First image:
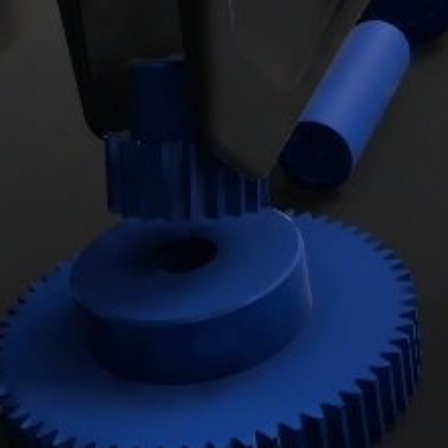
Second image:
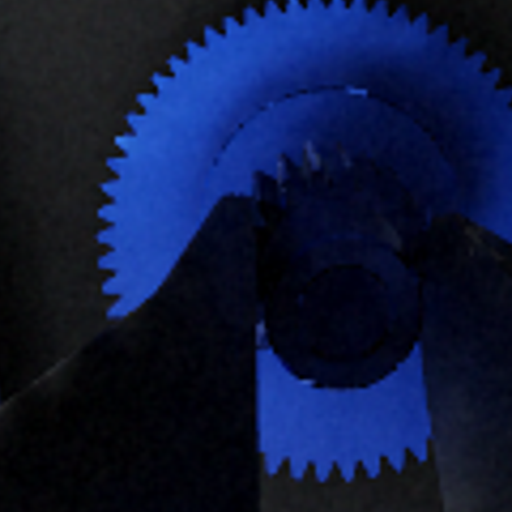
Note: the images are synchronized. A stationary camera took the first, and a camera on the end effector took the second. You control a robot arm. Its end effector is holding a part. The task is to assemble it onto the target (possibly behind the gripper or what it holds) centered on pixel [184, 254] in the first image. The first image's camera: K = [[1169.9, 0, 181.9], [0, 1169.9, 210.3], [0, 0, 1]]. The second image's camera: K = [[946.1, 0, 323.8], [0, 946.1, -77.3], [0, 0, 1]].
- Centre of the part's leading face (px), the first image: [188, 206]
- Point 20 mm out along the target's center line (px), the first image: [157, 127]
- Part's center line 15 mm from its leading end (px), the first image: [185, 98]
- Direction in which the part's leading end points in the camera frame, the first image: [0.03, 0.98, 0.18]
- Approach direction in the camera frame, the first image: [0.18, 0.87, 0.46]
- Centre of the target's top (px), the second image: [332, 221]
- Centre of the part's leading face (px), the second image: [323, 235]
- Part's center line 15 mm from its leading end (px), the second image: [338, 290]
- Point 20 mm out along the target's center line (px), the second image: [336, 225]
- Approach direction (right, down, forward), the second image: [-0.02, 0.28, 0.96]
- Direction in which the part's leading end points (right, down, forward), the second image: [-0.10, -0.04, 0.99]
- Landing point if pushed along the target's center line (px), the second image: [322, 234]
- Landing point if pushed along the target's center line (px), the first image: [197, 251]

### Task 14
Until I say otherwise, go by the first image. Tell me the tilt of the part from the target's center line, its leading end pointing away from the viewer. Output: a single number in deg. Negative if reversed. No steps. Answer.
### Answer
-17

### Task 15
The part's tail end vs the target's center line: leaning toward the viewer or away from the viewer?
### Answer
Away

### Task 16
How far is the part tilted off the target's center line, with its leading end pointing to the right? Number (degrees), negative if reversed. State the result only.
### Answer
-10

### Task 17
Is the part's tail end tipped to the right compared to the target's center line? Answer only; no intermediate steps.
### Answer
Yes

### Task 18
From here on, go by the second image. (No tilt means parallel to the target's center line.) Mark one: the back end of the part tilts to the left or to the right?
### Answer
right

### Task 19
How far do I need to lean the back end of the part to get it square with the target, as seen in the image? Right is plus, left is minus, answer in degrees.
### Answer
-5°

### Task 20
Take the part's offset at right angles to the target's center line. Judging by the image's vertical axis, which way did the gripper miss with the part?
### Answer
Down

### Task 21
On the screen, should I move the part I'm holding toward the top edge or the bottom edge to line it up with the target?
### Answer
top
